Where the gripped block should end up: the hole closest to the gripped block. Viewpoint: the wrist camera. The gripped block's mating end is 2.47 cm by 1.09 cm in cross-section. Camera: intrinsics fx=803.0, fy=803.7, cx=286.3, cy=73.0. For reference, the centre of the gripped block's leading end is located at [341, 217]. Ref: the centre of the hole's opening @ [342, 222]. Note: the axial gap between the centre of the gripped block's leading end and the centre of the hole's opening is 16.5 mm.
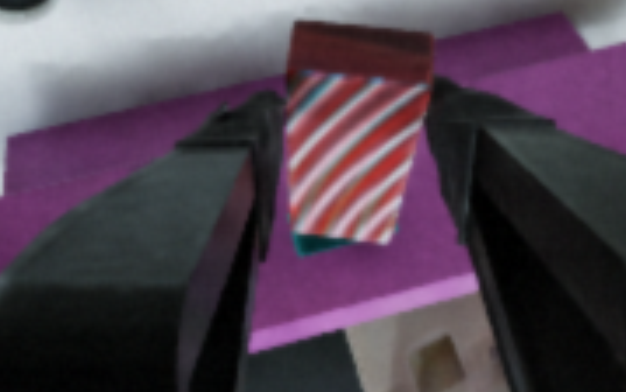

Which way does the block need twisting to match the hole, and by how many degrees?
Counterclockwise, 22.3°
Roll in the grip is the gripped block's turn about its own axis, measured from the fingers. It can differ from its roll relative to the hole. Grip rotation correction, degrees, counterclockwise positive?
+8.8°
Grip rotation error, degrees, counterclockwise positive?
-8.8°
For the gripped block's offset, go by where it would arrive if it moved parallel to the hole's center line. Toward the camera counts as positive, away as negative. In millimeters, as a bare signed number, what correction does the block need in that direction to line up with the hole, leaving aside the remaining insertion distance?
-5.1
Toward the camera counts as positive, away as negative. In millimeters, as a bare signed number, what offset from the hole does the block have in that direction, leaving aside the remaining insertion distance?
5.1
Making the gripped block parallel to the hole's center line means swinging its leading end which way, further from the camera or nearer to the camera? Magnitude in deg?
further, 0.5 degrees
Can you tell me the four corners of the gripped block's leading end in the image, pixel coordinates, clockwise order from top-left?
[295, 191], [392, 203], [389, 244], [289, 232]
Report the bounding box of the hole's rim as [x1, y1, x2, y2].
[290, 190, 394, 254]
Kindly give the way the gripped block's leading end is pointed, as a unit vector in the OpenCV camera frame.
[0.01, 0.53, 0.85]
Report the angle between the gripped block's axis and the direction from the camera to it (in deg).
21.7 degrees
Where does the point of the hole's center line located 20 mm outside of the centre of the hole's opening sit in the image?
[343, 193]
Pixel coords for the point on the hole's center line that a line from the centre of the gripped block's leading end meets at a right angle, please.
[343, 198]
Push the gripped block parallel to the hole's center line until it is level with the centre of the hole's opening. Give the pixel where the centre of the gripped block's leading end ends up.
[340, 240]
